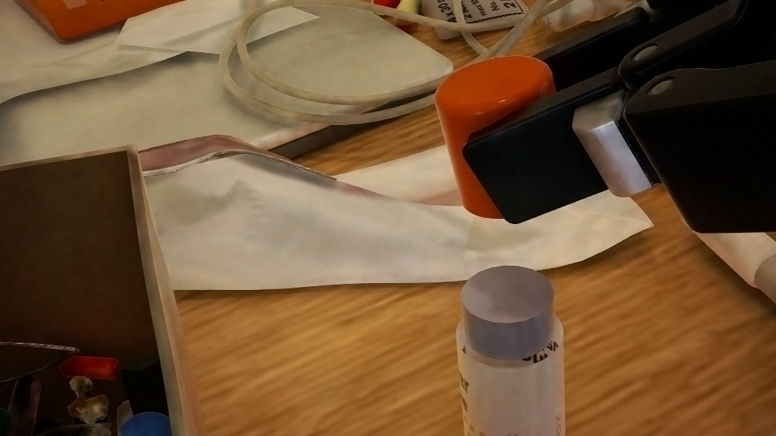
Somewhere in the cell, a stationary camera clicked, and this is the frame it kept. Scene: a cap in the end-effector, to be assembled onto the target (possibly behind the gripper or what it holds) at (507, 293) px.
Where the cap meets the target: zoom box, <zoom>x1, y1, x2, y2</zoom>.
<zoom>310, 70, 650, 410</zoom>
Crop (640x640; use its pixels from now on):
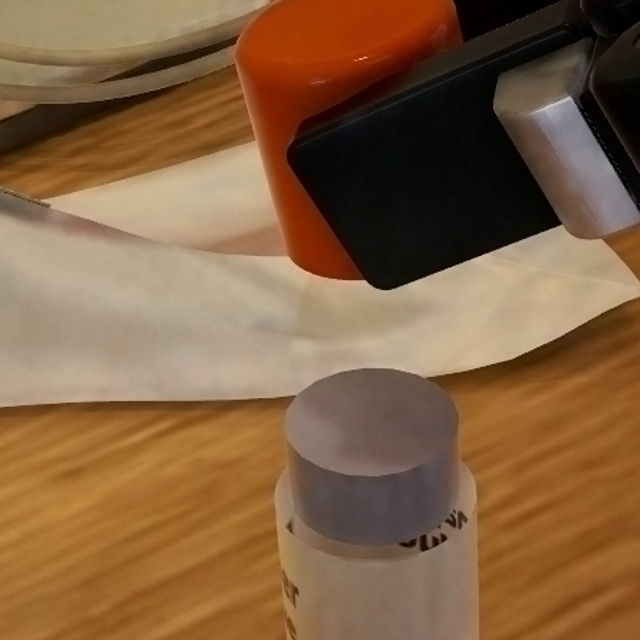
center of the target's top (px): (370, 420)
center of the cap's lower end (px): (391, 223)
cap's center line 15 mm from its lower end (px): (365, 115)
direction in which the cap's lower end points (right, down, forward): [0.26, 0.84, 0.48]
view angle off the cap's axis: 61°

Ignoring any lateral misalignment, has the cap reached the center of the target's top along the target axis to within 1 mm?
no
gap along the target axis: 20 mm
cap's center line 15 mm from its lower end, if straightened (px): (387, 116)
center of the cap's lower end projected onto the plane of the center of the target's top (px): (396, 356)

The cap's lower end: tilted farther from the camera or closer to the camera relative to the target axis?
closer

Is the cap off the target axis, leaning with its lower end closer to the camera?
yes

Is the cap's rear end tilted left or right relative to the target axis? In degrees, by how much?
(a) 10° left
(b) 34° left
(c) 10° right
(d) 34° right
a

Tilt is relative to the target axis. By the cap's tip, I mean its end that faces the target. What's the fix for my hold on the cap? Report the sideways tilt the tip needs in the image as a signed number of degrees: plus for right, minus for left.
-10°

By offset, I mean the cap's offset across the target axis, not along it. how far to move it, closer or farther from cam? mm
closer, 13 mm
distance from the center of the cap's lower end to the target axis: 13 mm
